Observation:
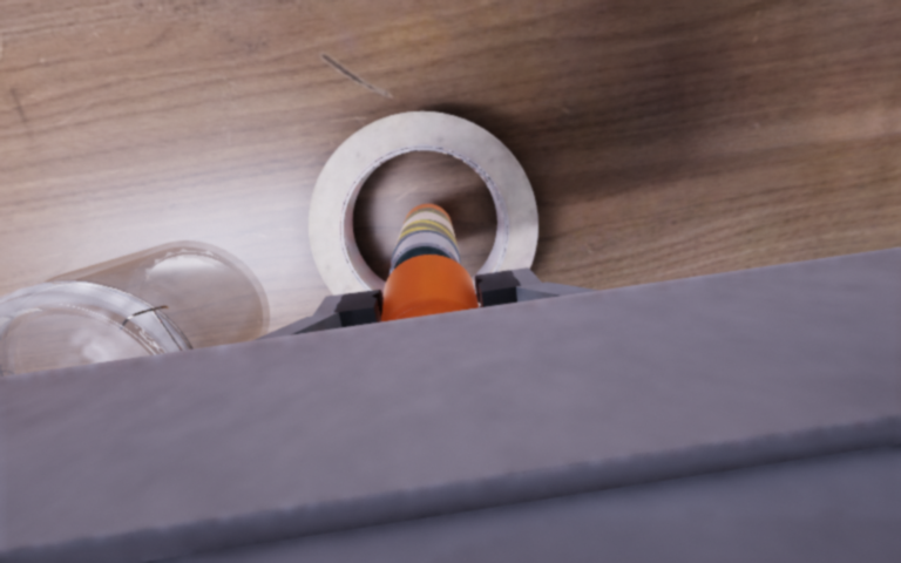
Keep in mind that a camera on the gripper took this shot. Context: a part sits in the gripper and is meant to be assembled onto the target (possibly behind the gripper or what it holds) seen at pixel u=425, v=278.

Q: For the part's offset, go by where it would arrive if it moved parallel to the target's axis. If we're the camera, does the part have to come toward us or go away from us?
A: away from us
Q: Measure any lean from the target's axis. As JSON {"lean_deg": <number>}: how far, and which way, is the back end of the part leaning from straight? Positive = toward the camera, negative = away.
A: {"lean_deg": -12.0}
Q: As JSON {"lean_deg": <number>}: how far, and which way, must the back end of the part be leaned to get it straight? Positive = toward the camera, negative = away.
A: {"lean_deg": 12.0}
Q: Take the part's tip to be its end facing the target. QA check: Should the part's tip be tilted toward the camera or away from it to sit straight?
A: The tip should be tilted 12.0° away from the camera.
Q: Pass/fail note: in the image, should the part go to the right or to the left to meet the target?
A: To the left
